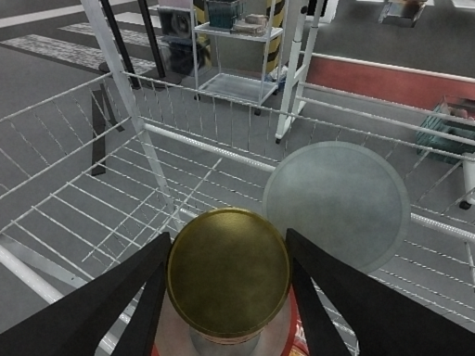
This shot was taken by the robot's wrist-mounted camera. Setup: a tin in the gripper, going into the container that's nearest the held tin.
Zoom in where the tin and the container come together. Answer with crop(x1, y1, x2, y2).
crop(100, 106, 350, 356)
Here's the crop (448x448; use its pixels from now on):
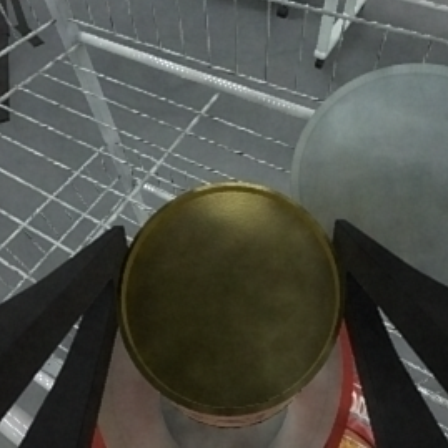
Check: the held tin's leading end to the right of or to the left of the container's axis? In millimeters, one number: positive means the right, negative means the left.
4.4
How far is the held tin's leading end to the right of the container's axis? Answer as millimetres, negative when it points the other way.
4.4
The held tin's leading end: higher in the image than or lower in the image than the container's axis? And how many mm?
Higher, 7.2 mm
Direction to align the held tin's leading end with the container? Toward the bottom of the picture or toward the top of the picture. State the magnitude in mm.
Down, 7.2 mm
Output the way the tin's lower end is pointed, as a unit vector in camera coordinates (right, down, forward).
[-0.02, 0.67, 0.75]
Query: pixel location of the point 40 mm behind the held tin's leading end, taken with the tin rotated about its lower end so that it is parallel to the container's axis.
(228,274)
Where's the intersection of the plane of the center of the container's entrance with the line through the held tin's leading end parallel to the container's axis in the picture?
(232,323)
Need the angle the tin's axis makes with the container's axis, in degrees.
1 degree
